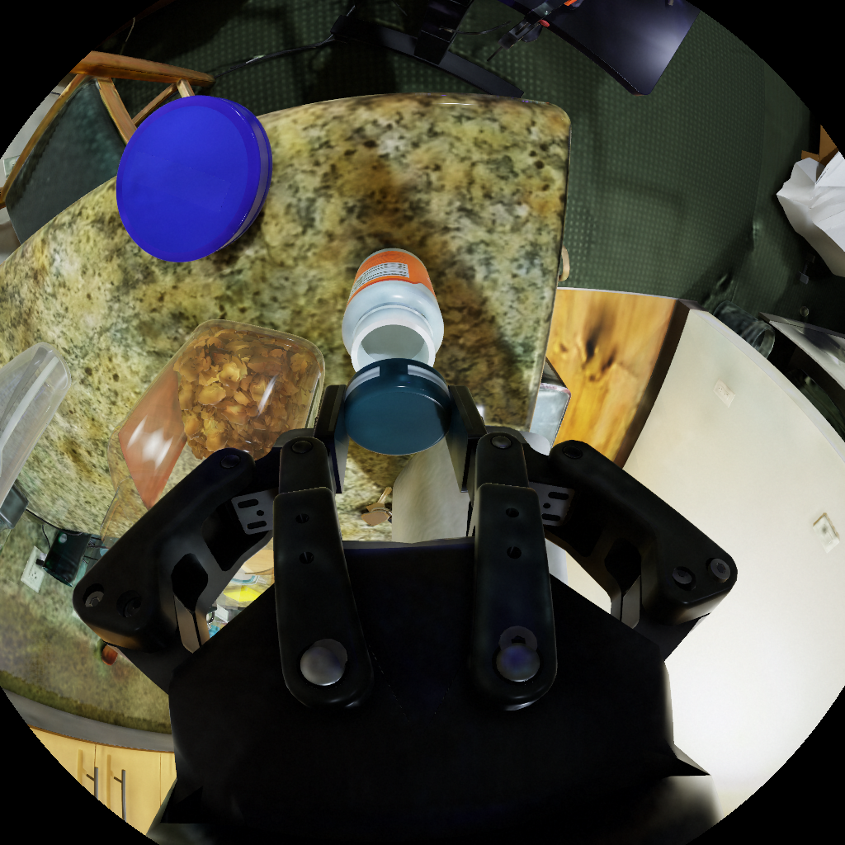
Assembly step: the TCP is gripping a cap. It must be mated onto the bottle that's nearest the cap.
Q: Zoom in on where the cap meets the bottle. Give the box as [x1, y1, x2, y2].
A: [320, 280, 540, 500]
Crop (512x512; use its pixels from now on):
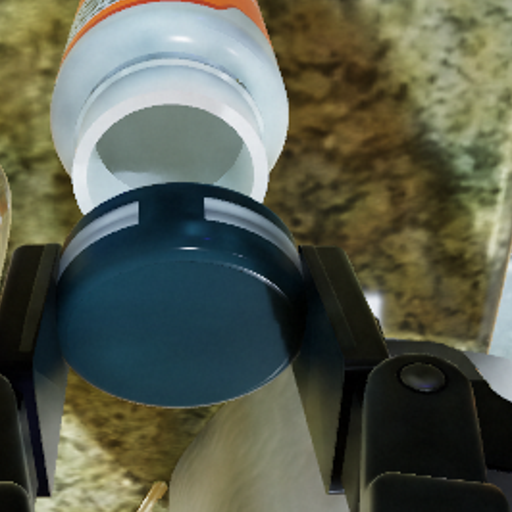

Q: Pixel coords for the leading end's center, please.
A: [179, 272]

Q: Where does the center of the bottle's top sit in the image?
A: [170, 179]

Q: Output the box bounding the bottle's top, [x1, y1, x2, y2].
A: [72, 91, 268, 257]

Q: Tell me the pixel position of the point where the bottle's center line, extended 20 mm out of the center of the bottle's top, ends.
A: [171, 241]

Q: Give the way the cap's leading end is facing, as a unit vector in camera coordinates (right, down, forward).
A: [-0.07, -0.78, 0.63]

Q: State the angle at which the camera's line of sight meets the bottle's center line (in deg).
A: 31 degrees

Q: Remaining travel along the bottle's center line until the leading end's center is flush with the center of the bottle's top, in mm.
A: 25.5 mm

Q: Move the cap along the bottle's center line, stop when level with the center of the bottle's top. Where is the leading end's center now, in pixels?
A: [176, 190]

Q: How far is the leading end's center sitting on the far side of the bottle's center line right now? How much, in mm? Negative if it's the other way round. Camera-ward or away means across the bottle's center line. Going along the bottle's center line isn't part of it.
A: 2.3

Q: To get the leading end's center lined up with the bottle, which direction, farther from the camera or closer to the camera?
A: Closer

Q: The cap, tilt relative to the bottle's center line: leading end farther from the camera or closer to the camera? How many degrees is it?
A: Closer, 9 degrees

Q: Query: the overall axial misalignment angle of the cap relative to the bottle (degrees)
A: 9 degrees
